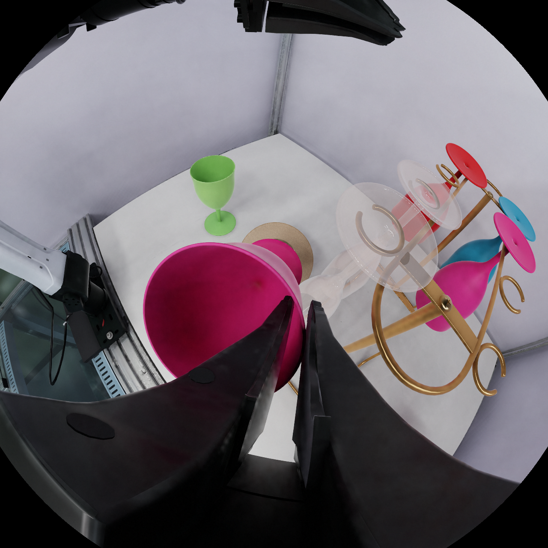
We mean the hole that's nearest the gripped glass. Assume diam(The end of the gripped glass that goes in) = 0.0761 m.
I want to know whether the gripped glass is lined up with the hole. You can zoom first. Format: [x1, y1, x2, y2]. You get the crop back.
[200, 200, 370, 370]
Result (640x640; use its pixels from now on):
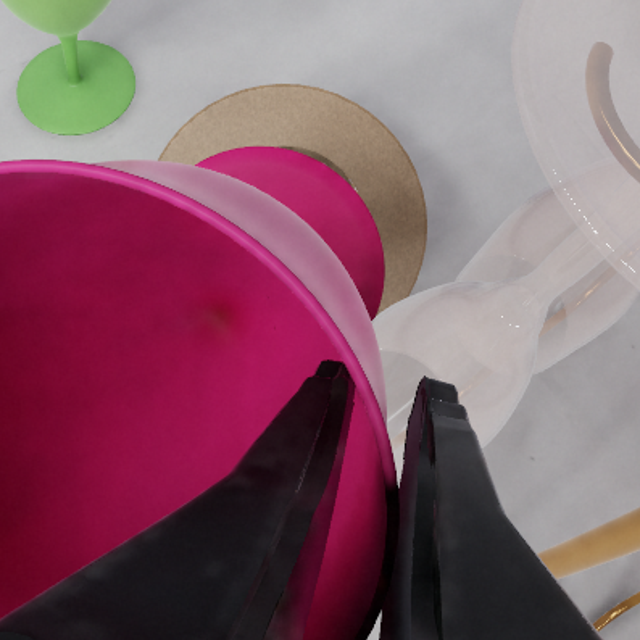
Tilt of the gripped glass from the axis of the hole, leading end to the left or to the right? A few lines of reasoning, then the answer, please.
Leading end at (260, 269)
50 mm back along its center line: (229, 303)
If it were straight, that would be at (248, 298)
The difference has a component of 19.2 px to the left
At about 3.99 px/mm, that's 19.2 / 3.99 = 4.8 mm
Its tail end leans asin(4.8 / 50) = 6° that way, so its leading end points to the right
So: right
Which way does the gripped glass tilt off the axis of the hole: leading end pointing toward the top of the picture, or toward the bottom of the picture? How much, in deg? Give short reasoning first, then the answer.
Leading end at (260, 269)
50 mm back along its center line: (229, 303)
If it were straight, that would be at (248, 298)
The difference has a component of 5.5 px toward the bottom of the picture
At about 3.94 px/mm, that's 5.5 / 3.94 = 1.4 mm
Its tail end leans asin(1.4 / 50) = 2° that way, so its leading end points toward the top of the picture
So: up, 2°
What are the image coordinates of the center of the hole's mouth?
(283, 228)
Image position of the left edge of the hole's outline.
(201, 228)
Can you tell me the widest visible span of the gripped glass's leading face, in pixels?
245 px
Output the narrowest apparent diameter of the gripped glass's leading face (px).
237 px
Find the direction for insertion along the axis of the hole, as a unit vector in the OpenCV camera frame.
[0.04, -0.15, 0.99]
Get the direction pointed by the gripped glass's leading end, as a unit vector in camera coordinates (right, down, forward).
[0.14, -0.18, 0.97]
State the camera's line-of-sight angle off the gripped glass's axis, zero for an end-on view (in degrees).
13°
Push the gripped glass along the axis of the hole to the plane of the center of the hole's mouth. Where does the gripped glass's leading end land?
(279, 226)
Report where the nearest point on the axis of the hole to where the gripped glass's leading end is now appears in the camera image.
(267, 272)
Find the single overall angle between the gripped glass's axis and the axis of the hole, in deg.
6°
